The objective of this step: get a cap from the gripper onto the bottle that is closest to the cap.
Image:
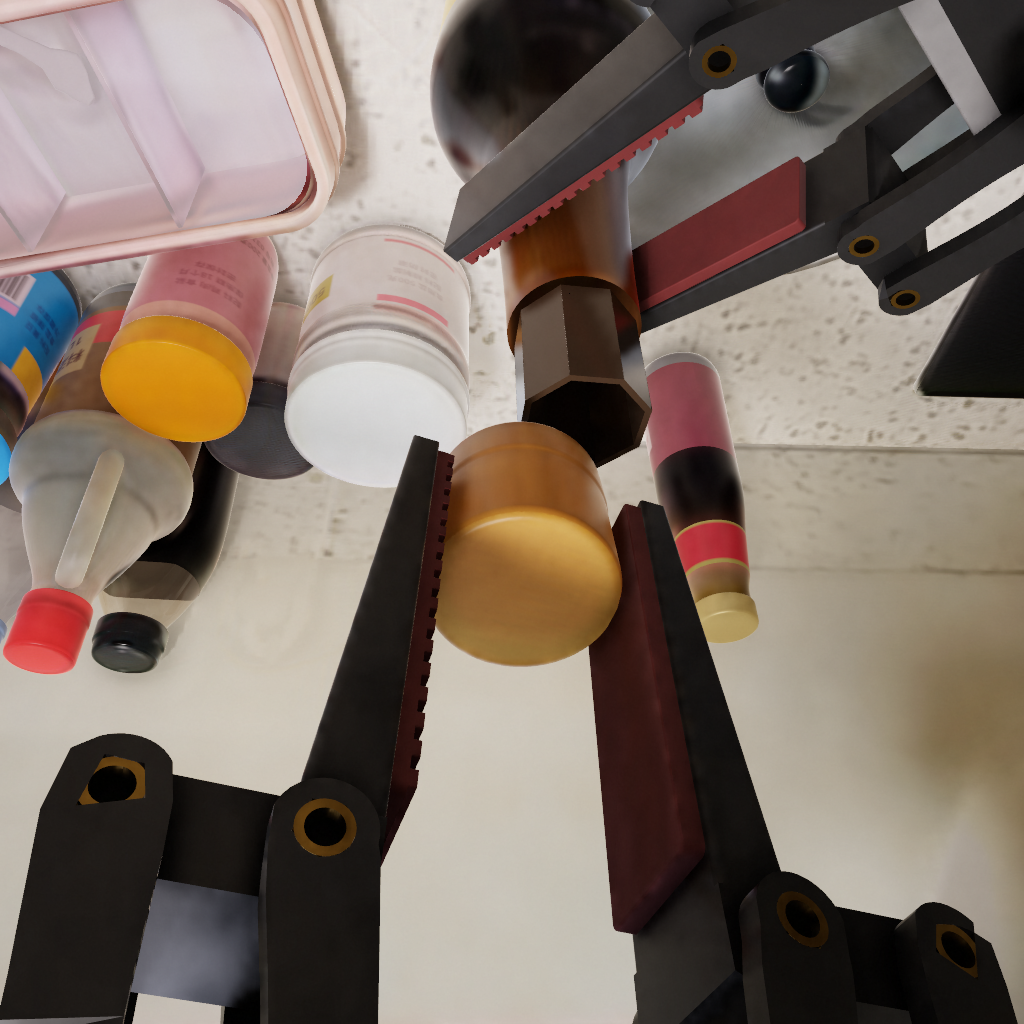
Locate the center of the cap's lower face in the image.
(518, 494)
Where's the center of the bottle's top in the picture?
(583, 425)
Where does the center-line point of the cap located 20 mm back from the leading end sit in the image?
(520, 553)
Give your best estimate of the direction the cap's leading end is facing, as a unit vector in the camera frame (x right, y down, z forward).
[-0.02, -0.54, 0.84]
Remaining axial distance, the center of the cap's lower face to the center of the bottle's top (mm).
16.2 mm
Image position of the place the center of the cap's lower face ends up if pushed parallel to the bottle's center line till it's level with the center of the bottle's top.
(516, 435)
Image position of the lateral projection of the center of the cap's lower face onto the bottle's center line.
(589, 484)
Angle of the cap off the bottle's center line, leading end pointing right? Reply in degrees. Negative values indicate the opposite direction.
-1.4
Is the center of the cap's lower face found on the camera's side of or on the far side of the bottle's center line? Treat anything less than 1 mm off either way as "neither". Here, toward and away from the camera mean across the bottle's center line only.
Far side
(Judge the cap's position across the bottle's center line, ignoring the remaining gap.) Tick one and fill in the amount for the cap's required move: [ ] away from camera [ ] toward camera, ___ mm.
Toward camera, 1.7 mm
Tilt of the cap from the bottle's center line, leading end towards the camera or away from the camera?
Away
